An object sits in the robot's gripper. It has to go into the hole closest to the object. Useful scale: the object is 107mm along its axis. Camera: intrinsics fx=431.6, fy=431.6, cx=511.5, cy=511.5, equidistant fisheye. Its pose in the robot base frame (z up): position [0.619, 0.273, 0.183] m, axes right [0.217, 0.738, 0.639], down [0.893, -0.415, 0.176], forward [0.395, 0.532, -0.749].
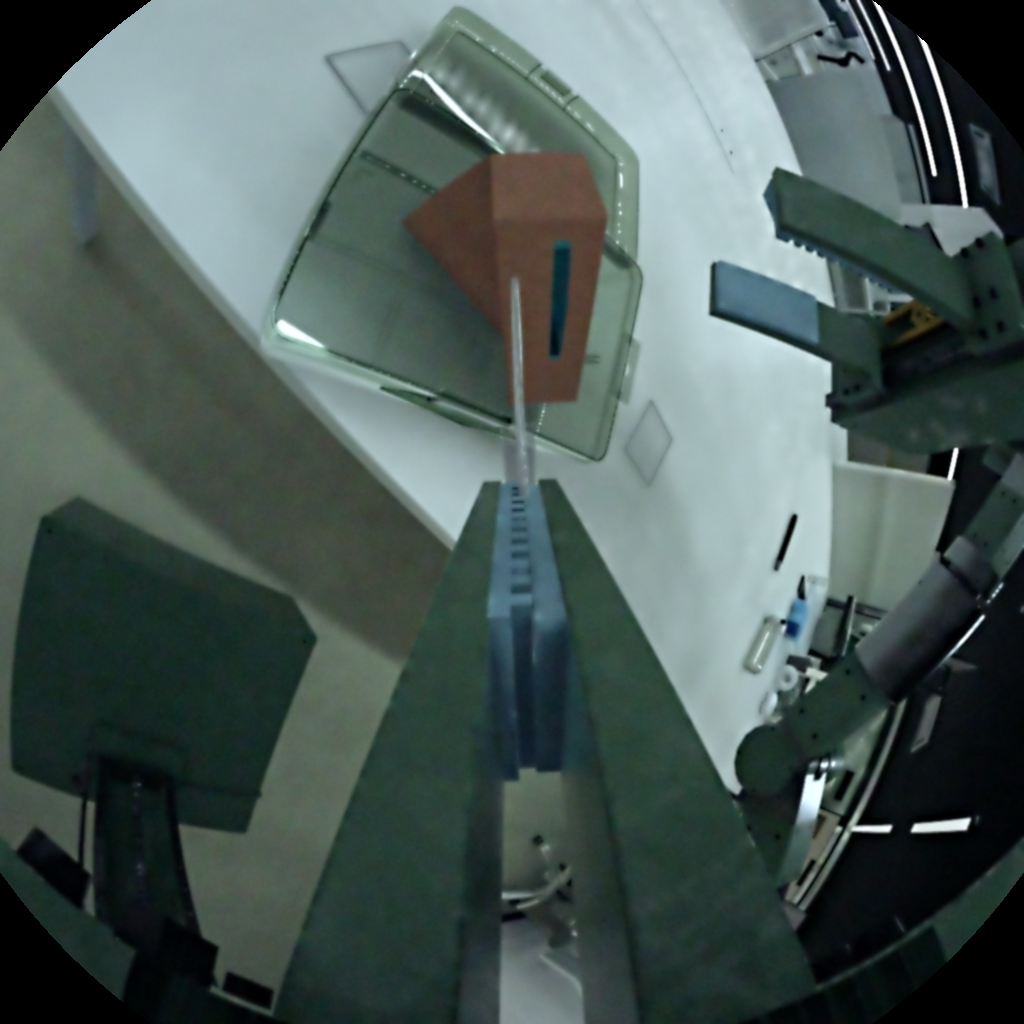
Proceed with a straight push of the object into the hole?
No. Swing the object's back end 10.1° away from the viewer, pivoting on its leading end. Shift the object 14.4 mm to the right and 4.8 mm away from the viewer. Then guide it straight in.
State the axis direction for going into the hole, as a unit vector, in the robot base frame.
[-0.74, 0.52, -0.42]
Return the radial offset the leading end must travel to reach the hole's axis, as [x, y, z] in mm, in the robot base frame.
[4.6, 12.5, 7.3]
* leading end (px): [518, 346]
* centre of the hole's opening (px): [559, 308]
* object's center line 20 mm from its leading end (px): [521, 392]
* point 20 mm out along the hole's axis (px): [565, 353]
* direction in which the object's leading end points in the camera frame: [-0.04, -0.89, 0.46]
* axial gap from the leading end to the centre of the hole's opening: 19.0 mm
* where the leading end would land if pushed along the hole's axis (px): [515, 303]
